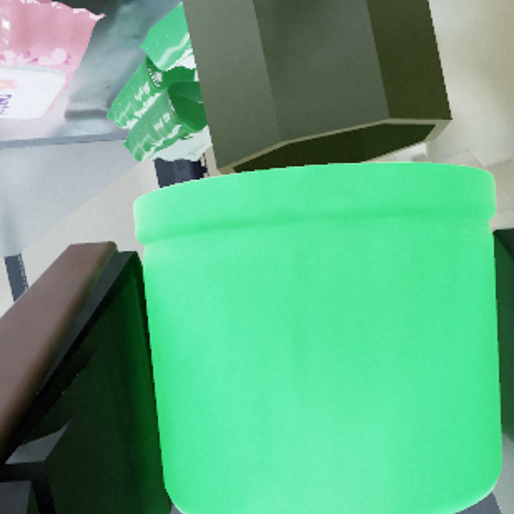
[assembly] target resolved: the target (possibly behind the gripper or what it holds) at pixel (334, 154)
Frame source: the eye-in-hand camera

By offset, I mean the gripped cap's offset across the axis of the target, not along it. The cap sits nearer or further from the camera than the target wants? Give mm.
Nearer, 12.4 mm.
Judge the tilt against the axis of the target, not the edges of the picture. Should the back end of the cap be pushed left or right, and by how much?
Right, 8°
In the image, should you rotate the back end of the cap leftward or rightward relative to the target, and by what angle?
Rightward, 8°
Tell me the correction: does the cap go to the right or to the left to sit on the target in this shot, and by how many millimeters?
To the right, 2.7 millimeters
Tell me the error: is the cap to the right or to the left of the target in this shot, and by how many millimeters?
To the left, 2.7 millimeters
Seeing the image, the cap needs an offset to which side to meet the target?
The right
